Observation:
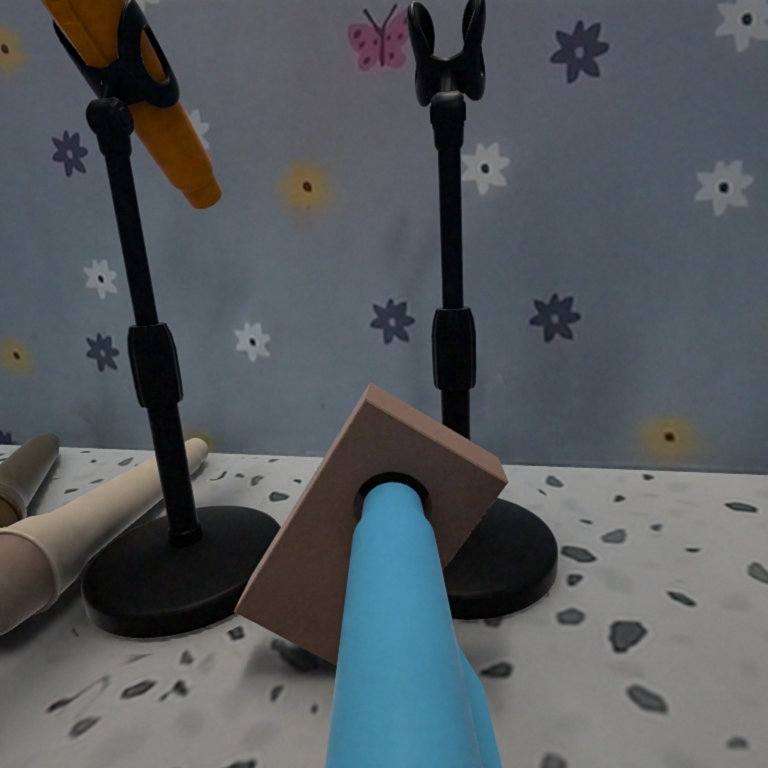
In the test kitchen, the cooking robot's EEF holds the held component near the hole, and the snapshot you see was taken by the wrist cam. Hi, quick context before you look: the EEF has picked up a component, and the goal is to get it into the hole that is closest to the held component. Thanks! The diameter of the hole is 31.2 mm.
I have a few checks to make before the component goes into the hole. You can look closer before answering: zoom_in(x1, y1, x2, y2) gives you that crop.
zoom_in(200, 340, 600, 740)
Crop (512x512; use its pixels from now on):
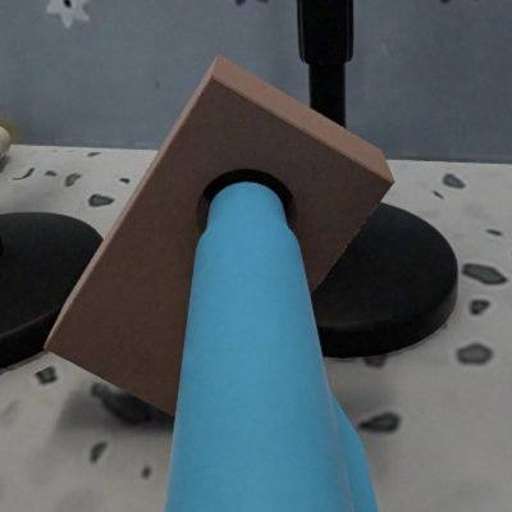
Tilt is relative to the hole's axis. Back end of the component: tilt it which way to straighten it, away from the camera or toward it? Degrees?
Toward the camera, 5°
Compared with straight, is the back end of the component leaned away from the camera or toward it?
Away from the camera
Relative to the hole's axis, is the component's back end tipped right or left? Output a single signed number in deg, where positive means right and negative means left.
4
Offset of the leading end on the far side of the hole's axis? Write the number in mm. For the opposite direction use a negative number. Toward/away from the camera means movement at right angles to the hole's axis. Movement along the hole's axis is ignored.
-1.7
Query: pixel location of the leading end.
x=246, y=212
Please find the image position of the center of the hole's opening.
x=246, y=215
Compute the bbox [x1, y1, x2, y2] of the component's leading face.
[209, 179, 283, 243]
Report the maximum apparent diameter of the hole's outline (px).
101
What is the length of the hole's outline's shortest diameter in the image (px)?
91
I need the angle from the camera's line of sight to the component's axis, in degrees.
34
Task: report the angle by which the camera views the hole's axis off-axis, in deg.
29
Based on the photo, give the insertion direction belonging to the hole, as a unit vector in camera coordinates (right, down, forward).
[0.05, -0.26, 0.96]
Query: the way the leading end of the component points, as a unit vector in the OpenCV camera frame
[-0.01, -0.34, 0.94]
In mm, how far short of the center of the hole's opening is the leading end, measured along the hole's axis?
1.2 mm
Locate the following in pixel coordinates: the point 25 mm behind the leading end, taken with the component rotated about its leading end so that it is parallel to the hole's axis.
x=243, y=257
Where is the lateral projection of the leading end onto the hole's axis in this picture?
x=246, y=217
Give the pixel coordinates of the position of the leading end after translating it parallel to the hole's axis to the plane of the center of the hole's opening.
x=246, y=210
